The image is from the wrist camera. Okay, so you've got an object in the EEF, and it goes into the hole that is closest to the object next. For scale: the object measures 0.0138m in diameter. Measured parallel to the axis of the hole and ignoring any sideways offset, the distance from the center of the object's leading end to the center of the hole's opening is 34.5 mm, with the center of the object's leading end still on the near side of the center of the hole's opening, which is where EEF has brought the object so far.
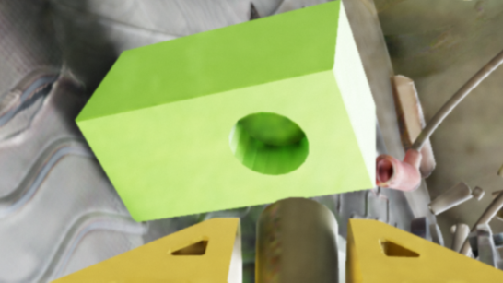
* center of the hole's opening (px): (268, 144)
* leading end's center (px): (296, 226)
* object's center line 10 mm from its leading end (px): (297, 274)
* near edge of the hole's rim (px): (274, 112)
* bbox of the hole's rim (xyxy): [229, 112, 308, 175]
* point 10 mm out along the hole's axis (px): (261, 174)
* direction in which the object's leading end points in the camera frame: [0.03, -0.44, 0.89]
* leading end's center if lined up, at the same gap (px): (240, 268)
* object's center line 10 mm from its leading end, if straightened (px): (289, 276)
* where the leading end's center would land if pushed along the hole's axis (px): (314, 104)
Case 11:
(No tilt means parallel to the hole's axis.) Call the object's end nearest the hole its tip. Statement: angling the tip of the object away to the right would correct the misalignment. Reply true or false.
true
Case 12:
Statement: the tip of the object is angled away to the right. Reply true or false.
false
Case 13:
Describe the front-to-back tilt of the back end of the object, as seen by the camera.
Leaning toward the camera
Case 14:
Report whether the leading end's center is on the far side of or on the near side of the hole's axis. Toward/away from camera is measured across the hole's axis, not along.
near side
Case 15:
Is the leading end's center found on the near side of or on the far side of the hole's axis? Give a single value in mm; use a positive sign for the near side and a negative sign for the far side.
14.0
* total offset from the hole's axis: 16.4 mm
